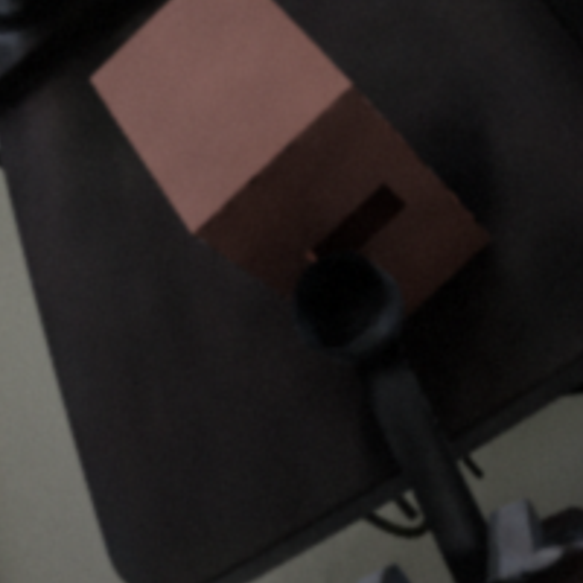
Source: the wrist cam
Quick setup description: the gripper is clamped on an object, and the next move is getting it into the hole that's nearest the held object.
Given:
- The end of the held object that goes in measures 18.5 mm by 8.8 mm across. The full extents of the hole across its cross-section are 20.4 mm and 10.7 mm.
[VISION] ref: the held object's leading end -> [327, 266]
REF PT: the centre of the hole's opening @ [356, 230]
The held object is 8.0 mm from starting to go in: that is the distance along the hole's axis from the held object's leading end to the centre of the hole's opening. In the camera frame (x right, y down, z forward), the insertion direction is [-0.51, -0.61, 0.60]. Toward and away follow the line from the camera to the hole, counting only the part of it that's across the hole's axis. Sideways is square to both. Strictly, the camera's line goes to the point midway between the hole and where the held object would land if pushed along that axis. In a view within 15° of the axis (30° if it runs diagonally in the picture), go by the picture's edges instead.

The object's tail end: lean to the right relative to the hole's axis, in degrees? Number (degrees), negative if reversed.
-10
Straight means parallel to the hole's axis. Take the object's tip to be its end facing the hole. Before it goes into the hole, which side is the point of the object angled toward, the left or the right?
It's angled toward the right.
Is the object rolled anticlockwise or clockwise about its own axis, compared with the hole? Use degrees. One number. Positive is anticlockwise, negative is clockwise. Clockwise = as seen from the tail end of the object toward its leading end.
+2
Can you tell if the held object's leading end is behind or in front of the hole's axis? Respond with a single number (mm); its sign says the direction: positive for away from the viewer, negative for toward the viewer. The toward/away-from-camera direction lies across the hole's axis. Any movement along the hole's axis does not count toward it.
-8.1
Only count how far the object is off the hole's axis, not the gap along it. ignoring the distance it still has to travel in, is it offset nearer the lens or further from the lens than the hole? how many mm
nearer the lens, 8.1 mm
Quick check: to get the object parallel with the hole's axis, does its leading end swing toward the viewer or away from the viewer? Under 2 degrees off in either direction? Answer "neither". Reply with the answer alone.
away
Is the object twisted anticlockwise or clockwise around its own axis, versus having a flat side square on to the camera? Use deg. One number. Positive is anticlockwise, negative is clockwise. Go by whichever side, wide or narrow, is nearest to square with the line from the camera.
+17
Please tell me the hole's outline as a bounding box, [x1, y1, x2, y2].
[304, 182, 407, 275]
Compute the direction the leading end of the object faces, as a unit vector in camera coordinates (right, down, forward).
[-0.38, -0.75, 0.54]
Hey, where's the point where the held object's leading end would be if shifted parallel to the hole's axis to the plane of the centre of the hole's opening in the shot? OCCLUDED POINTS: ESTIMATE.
[305, 238]
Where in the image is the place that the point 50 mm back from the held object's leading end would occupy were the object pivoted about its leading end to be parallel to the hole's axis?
[487, 472]
